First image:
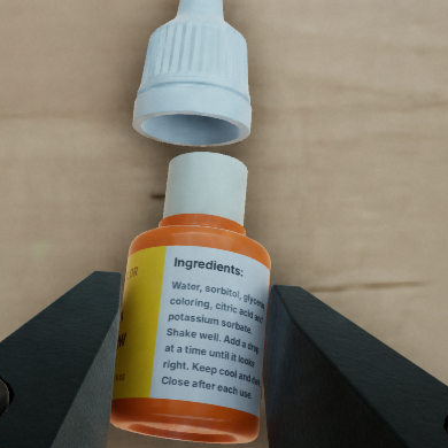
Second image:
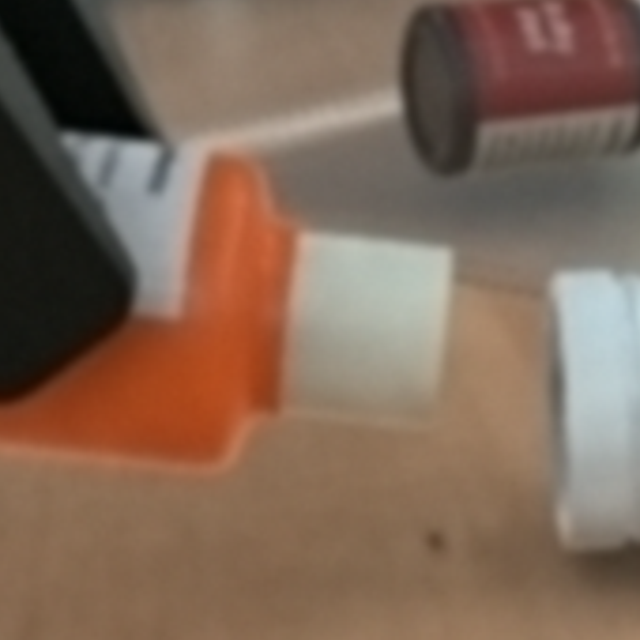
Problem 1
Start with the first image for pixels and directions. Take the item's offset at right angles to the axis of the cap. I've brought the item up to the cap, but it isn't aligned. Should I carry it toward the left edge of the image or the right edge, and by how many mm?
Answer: The left edge, 3 mm
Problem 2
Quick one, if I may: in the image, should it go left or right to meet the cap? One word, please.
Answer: left
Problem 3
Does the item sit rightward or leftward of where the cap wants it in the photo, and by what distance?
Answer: Rightward, 3 mm
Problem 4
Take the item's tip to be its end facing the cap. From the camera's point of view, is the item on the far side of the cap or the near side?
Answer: The near side
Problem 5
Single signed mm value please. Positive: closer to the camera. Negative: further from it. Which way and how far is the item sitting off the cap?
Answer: 6
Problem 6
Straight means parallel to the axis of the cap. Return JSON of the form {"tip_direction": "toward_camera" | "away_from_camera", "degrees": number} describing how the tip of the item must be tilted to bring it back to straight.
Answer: {"tip_direction": "toward_camera", "degrees": 9.2}
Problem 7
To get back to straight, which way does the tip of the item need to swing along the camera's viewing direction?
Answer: Toward the camera
